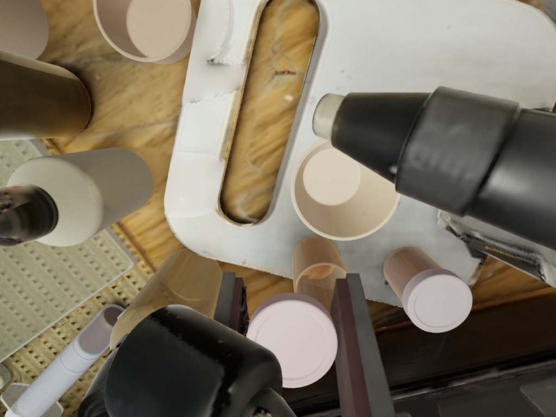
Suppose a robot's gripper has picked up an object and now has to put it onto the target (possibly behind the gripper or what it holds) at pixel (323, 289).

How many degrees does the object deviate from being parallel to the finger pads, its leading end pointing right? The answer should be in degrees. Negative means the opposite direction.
0
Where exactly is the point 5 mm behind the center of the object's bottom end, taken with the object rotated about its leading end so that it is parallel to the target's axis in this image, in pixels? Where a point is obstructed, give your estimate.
(292, 346)
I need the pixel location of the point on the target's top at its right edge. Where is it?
(353, 284)
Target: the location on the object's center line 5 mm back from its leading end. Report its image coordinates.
(291, 343)
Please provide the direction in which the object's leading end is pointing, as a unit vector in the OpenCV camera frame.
[0.02, -0.08, 1.00]
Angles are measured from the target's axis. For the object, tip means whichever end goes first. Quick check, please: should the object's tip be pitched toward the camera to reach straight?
Yes
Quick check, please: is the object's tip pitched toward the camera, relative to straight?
No
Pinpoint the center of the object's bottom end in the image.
(291, 334)
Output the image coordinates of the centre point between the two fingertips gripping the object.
(290, 295)
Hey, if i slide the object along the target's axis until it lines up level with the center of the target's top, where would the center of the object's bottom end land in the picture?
(287, 282)
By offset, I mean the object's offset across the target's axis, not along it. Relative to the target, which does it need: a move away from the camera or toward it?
away
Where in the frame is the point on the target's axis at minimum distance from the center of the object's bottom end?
(339, 343)
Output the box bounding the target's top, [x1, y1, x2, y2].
[294, 262, 353, 315]
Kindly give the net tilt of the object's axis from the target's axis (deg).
10
